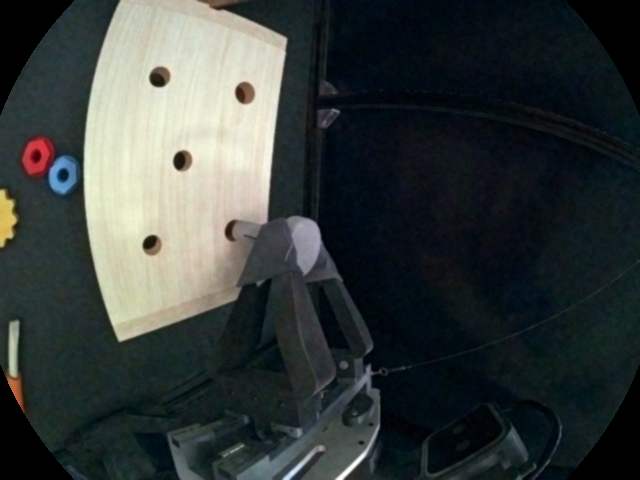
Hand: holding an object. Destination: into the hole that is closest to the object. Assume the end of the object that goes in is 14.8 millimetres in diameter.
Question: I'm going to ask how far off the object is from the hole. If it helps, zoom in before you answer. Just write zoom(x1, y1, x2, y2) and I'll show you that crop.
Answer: zoom(190, 190, 290, 290)
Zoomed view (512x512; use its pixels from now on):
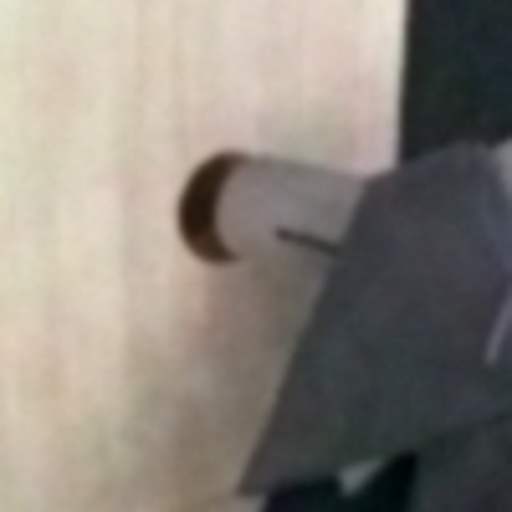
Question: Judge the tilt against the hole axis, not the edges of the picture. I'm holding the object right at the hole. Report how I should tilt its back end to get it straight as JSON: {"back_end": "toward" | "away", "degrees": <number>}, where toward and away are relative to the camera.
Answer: {"back_end": "toward", "degrees": 5}
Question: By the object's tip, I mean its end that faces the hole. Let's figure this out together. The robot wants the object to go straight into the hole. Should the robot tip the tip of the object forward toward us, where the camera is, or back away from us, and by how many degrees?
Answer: Back away from us, 5 degrees.
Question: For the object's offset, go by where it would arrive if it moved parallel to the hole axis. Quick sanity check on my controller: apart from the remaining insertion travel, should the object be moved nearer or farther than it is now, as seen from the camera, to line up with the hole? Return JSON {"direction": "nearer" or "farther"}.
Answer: {"direction": "nearer"}
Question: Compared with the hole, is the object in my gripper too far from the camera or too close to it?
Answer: It's too far from the camera.
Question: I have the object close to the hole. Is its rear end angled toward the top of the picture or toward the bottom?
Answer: Top
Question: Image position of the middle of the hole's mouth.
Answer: [227, 207]
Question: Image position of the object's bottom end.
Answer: [256, 207]
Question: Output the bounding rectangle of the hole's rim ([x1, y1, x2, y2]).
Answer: [178, 151, 273, 263]
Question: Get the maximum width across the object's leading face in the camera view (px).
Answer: 108
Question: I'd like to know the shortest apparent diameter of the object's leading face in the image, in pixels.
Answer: 78
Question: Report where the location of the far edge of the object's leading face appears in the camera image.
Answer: [291, 223]
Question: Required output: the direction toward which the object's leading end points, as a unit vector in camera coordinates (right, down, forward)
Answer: [-0.85, -0.21, 0.48]
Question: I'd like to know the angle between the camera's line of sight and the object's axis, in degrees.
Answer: 42
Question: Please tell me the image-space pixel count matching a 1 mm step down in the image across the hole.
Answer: 7.4
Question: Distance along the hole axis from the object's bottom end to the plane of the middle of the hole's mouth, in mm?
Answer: 4.0 mm
